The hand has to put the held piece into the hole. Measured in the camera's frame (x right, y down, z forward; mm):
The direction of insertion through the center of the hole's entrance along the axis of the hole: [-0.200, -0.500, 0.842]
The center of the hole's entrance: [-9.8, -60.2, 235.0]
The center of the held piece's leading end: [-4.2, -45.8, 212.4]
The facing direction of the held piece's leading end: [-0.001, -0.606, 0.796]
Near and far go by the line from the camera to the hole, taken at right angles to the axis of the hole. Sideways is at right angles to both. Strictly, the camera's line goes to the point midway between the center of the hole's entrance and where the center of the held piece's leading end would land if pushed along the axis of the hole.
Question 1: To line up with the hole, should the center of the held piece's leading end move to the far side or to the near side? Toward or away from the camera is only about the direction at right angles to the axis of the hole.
near side

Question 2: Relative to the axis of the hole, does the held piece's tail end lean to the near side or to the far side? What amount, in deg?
0 degrees

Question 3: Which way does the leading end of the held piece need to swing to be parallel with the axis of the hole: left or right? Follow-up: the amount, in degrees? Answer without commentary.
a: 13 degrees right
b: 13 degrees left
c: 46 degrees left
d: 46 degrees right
b
